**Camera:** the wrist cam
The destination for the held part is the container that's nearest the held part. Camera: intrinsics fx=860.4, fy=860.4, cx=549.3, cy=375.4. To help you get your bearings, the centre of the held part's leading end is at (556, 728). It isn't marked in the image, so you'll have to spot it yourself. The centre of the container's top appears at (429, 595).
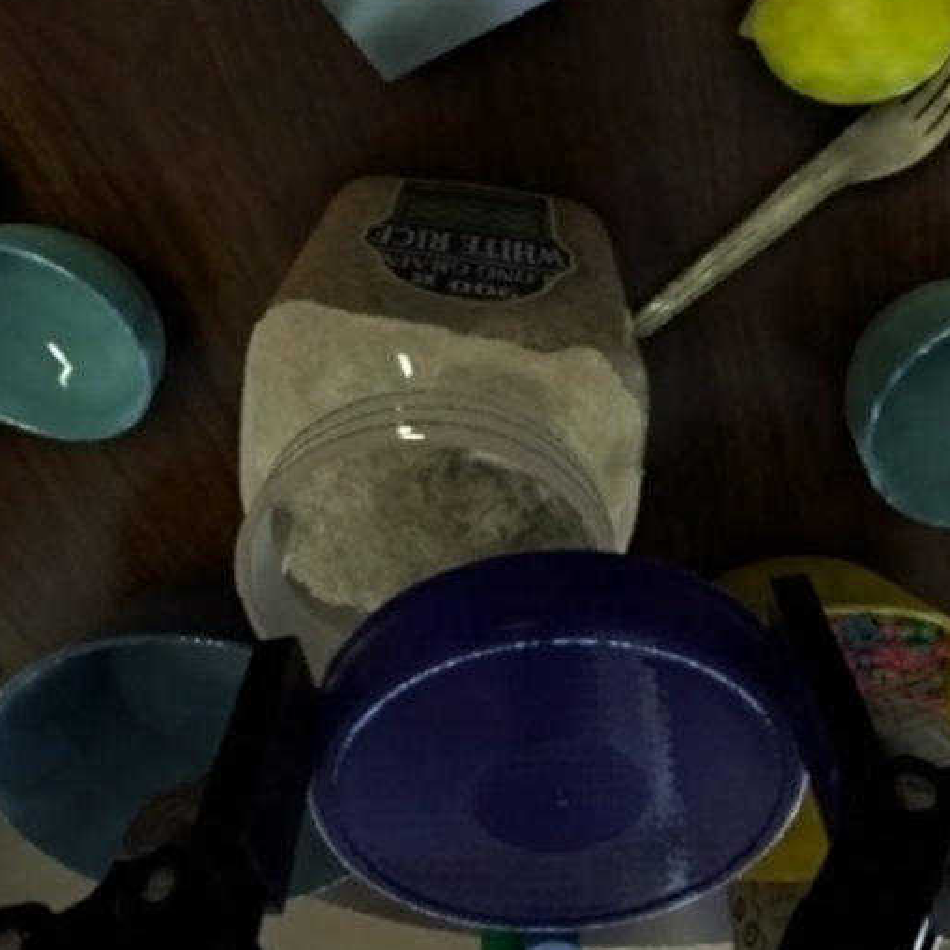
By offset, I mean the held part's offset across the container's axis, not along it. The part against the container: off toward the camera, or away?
away
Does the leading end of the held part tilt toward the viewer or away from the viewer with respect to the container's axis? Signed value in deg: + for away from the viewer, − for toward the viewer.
-1
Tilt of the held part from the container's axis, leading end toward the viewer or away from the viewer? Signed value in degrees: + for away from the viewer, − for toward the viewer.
-1
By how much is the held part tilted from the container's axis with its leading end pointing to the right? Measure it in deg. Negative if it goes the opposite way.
0
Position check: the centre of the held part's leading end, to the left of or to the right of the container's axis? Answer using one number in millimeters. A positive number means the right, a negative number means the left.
27.9
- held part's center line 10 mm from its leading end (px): (559, 773)
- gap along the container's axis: 32.0 mm
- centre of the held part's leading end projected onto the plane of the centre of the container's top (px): (550, 611)
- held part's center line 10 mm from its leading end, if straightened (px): (558, 773)
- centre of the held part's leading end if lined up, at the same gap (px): (415, 711)
